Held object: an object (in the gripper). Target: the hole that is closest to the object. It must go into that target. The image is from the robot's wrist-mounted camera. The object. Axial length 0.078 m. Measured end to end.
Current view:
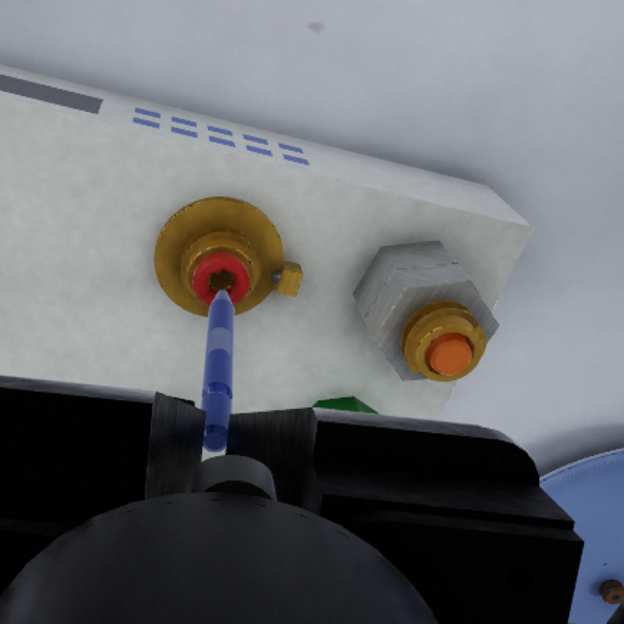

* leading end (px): [222, 294]
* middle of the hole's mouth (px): [221, 284]
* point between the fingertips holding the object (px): [214, 428]
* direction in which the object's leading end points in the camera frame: [0.08, -0.46, 0.89]
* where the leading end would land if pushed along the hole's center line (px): [222, 291]
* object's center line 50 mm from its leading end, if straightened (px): [232, 380]
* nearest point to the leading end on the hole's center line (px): [221, 287]
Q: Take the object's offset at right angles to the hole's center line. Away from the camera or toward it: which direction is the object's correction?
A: Toward the camera.
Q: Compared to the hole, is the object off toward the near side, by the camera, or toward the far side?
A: Toward the far side, 2.4 mm.
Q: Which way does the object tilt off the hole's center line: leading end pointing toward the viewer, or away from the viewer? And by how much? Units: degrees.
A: away, 1°
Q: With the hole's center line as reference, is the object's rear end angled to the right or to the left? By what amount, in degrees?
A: left, 4°
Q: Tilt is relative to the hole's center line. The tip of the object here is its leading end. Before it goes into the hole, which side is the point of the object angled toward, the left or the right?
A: It's angled toward the right.
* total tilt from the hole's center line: 4°
